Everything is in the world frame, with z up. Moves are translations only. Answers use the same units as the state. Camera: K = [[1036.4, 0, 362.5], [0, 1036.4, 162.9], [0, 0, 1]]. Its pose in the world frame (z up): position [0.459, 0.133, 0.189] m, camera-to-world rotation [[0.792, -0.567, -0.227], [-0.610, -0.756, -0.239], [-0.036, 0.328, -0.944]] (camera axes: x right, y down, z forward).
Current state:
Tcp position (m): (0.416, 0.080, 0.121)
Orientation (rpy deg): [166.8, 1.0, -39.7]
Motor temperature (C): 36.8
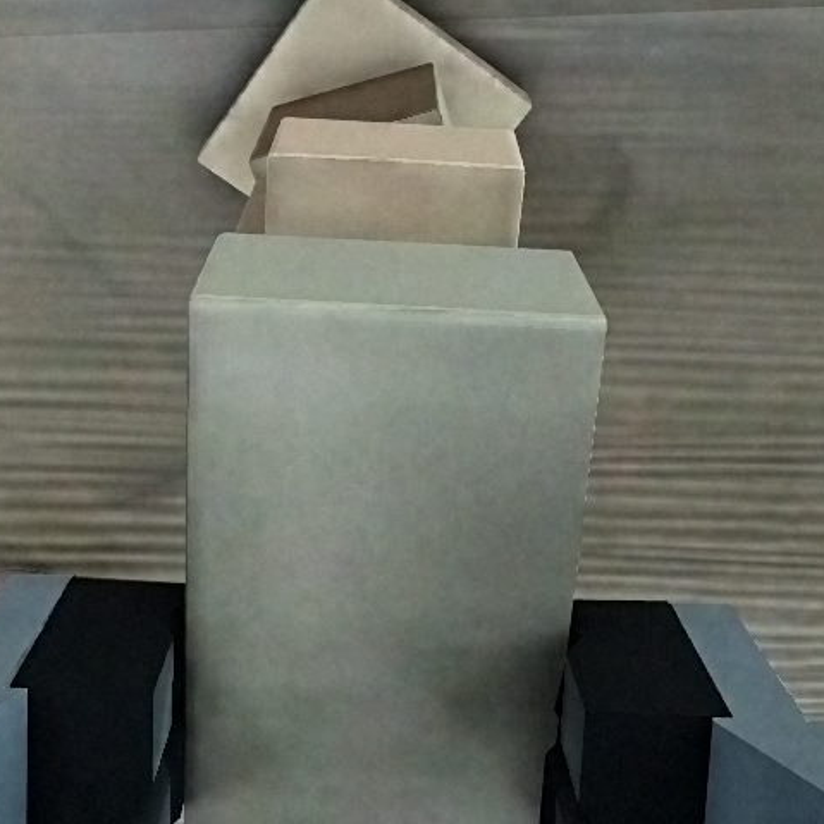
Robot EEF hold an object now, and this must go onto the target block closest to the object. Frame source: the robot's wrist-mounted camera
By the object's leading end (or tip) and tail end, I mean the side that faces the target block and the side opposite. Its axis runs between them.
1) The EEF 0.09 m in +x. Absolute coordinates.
(0.506, 0.080, 0.121)
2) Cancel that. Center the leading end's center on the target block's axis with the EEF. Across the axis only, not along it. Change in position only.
(-0.003, -0.003, 0.000)
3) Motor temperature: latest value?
36.8 C
